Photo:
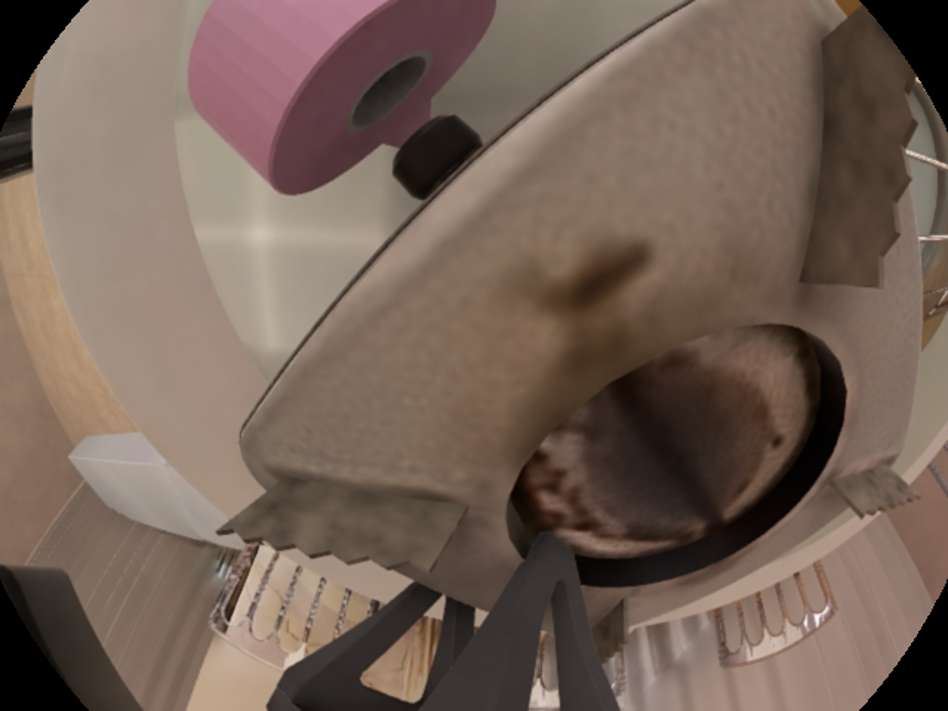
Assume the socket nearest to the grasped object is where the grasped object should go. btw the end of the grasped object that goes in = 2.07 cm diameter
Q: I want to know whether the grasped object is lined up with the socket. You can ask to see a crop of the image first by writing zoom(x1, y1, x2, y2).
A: zoom(260, 0, 710, 450)
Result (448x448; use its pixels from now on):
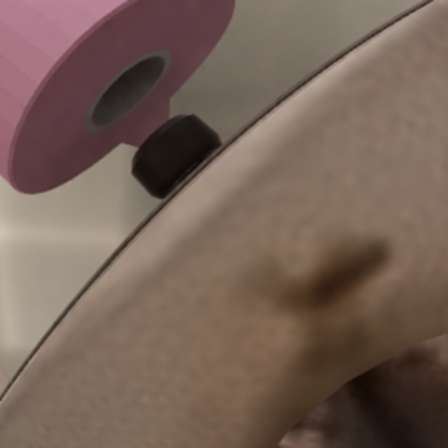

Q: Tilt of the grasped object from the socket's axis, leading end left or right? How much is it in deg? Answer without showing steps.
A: 0.2° left

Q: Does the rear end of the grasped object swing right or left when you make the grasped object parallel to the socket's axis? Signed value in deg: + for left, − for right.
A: 0.2

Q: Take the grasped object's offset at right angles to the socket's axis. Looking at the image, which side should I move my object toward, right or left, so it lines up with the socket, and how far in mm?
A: Right, 3.6 mm

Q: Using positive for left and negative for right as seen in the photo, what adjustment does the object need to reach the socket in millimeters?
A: -3.6 mm
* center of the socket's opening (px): [128, 91]
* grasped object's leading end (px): [157, 138]
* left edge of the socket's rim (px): [94, 126]
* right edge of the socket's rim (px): [164, 59]
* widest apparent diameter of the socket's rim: 97 px
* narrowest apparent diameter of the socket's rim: 31 px
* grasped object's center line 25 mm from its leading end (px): [233, 214]
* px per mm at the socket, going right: 4.3
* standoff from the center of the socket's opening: 0.0135 m
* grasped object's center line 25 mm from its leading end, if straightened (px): [233, 214]
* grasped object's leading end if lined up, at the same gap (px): [169, 128]
